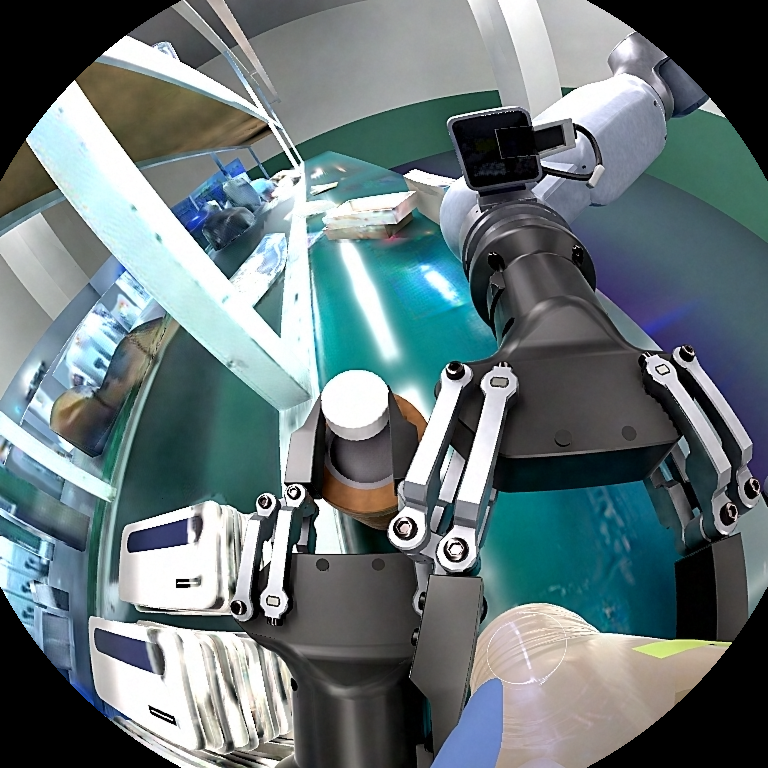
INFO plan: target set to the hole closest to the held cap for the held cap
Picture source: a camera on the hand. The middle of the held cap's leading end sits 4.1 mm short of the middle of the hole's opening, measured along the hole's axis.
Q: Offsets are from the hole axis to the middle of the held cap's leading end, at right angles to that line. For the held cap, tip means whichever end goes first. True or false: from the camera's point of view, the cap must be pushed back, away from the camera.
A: False
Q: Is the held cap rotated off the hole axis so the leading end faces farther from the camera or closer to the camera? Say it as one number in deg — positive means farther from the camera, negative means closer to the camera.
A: -4
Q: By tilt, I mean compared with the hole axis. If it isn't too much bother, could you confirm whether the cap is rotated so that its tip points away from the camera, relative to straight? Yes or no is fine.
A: No
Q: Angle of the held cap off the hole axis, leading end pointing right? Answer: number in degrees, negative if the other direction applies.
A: 3
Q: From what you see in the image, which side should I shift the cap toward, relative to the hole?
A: The right
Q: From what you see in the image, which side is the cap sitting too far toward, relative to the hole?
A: The left
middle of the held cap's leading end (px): (357, 411)
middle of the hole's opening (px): (366, 445)
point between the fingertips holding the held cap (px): (356, 389)
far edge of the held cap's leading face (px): (355, 385)
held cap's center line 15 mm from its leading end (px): (354, 396)
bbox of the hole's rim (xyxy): [327, 410, 405, 483]
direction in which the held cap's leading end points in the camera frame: [0.04, 0.59, 0.81]
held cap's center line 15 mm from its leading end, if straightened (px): (356, 397)
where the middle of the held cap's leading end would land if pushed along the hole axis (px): (358, 414)
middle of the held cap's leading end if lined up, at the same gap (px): (366, 442)
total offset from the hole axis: 19.5 mm
